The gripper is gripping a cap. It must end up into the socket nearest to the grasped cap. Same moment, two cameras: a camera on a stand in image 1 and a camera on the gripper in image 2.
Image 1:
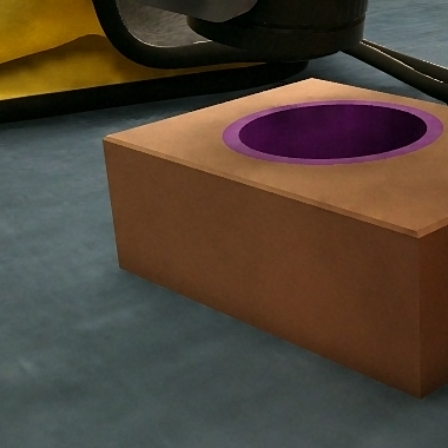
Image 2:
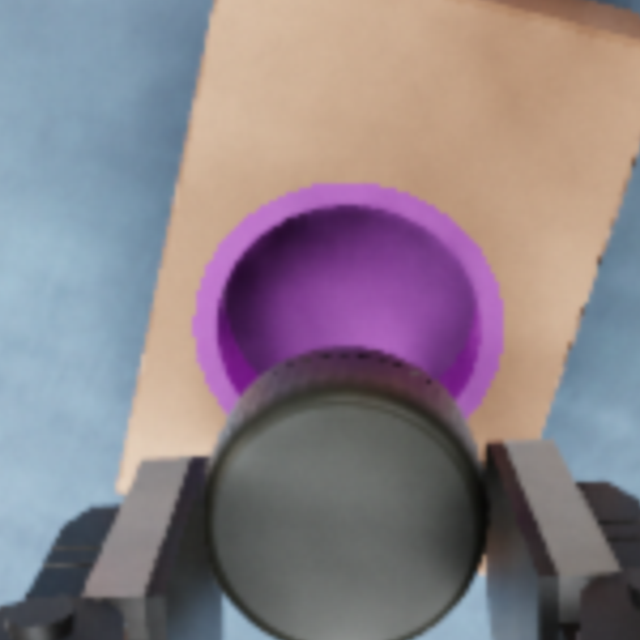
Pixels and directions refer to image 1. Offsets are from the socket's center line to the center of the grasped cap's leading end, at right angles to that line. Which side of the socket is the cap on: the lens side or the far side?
the far side

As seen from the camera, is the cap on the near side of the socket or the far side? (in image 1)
far

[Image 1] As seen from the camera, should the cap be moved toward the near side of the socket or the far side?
near

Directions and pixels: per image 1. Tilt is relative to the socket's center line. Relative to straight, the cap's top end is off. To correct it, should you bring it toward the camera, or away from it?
away

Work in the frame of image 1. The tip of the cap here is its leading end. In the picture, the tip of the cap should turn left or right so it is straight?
right

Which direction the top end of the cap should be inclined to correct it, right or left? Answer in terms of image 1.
It should be inclined to the left.

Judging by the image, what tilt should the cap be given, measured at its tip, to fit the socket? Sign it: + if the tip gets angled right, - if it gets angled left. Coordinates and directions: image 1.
8.0°

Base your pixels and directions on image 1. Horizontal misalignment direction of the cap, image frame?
left
